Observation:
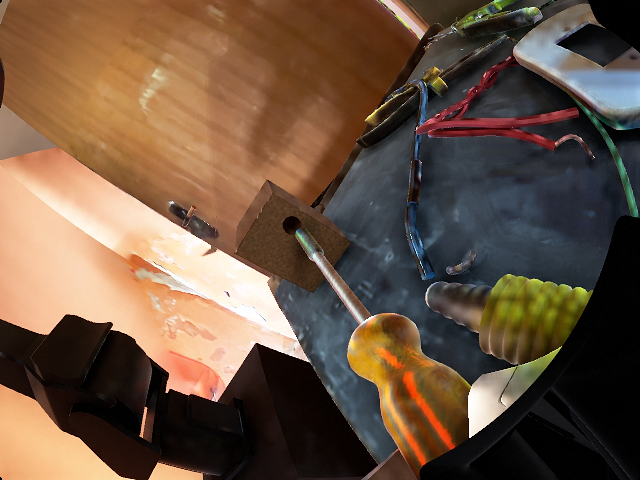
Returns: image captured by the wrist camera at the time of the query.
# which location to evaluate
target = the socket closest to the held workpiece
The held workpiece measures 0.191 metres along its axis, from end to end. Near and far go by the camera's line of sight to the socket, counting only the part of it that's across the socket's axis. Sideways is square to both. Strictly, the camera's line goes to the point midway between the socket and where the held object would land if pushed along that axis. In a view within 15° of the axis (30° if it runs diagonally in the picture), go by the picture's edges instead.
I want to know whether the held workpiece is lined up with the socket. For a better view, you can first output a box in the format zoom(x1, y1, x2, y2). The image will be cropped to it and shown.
zoom(250, 190, 350, 290)
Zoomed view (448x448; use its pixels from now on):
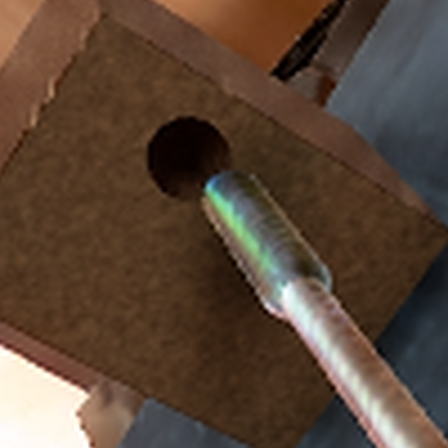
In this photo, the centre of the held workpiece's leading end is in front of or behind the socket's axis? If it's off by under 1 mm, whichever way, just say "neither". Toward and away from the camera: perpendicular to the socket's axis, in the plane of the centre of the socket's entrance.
behind
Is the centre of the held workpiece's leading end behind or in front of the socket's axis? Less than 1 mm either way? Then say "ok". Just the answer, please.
behind
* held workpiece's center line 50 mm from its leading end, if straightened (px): (322, 358)
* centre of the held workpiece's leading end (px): (232, 196)
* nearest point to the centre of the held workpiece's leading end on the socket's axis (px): (189, 160)
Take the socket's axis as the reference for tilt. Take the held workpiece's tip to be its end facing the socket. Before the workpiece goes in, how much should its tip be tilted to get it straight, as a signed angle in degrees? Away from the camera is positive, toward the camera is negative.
+2.9°
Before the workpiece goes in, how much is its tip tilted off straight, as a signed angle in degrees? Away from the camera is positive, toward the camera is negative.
-2.9°
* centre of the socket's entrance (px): (189, 159)
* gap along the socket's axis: 0.5 mm
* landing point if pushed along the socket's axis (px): (231, 195)
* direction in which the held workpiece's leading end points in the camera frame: [-0.31, -0.38, 0.87]
